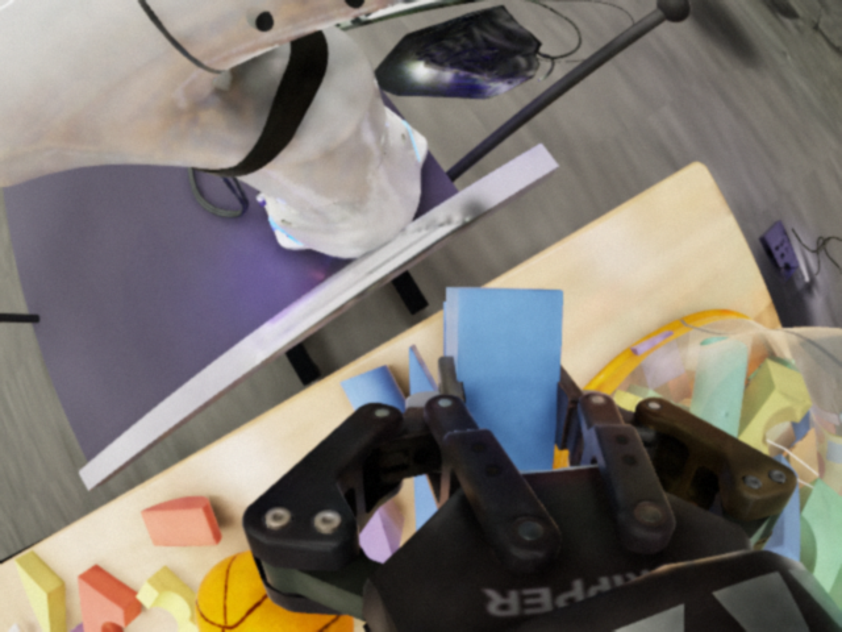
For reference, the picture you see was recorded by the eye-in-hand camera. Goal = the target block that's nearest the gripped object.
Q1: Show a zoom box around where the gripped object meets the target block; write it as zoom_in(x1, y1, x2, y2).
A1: zoom_in(350, 210, 590, 450)
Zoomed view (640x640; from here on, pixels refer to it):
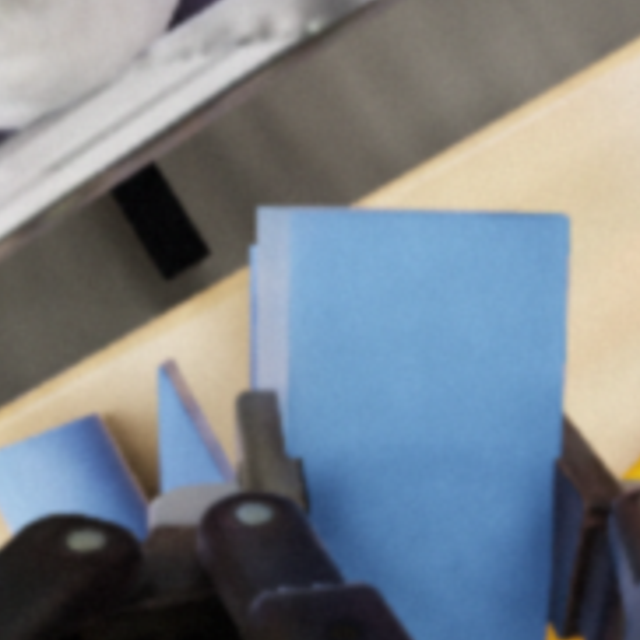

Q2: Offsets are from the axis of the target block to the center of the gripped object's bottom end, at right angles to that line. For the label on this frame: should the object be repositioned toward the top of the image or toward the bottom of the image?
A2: Bottom

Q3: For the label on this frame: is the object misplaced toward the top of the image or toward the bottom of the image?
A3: Top

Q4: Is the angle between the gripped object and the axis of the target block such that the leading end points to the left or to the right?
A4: left

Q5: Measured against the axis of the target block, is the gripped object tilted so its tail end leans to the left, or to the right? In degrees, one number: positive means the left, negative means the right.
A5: -3

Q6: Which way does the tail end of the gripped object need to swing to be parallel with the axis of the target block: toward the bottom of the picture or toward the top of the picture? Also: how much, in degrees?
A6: 5 degrees up

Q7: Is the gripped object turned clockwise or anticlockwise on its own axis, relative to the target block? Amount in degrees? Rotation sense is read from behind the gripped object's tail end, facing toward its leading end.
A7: 1 degree clockwise

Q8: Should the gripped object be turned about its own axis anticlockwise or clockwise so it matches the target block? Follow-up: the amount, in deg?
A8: 1 degree anticlockwise
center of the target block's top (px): [322, 388]
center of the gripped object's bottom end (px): [349, 400]
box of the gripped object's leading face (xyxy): [252, 206, 445, 584]
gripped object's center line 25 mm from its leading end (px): [369, 425]
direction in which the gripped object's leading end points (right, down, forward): [0.00, -0.07, 1.00]

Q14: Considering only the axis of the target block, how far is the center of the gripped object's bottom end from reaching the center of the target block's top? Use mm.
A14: Can't tell exactly when looking along the axis: about 56 to 86 mm. A side view would settle it.
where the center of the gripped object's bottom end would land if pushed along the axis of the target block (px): [323, 377]
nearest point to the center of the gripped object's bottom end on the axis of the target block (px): [347, 415]
